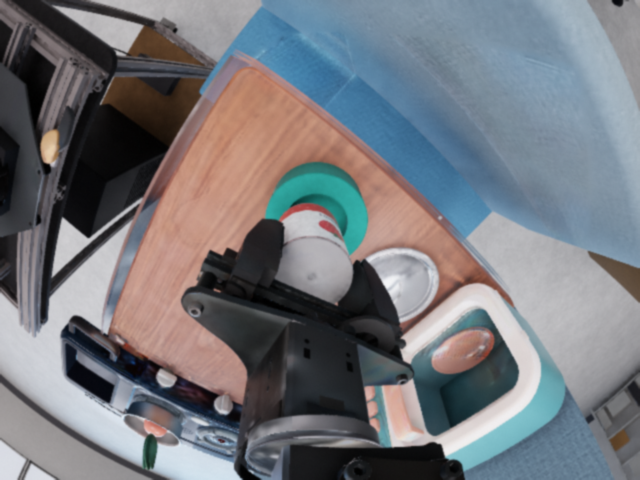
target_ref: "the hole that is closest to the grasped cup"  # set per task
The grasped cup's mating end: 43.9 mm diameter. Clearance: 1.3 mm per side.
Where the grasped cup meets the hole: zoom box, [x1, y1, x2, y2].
[220, 170, 410, 360]
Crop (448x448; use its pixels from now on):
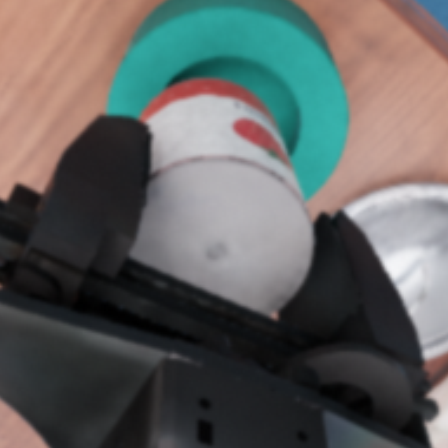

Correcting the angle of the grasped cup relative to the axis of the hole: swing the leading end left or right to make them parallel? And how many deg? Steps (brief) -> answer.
Leading end at [205, 147]
50 mm back along its center line: [212, 230]
If it were straight, that would be at [198, 243]
The difference has a component of 13.6 px right
At about 4.32 px/mm, that's 13.6 / 4.32 = 3.1 mm
Its rear end leans asin(3.1 / 50) = 4° that way, so its leading end points left
Final answer: right, 4°

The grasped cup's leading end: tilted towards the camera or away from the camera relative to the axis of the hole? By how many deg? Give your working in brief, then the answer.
If it were straight, the grasped cup would be seen about 27° from end-on
It's seen about 22° from end-on
Its rear end leans 27 - 22 = 5° towards the camera, so its leading end points away from the camera
Final answer: away, 5°

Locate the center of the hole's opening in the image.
[227, 125]

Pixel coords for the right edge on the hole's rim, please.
[300, 129]

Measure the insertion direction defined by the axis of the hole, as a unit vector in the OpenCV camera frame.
[0.00, -0.47, 0.88]

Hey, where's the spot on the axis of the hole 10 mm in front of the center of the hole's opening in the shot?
[227, 139]

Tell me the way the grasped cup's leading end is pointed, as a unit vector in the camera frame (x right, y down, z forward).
[-0.07, -0.40, 0.91]

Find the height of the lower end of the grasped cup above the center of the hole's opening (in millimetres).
16.8 mm

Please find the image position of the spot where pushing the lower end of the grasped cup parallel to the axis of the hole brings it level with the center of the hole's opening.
[207, 123]

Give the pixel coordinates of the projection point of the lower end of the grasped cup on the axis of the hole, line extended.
[226, 149]
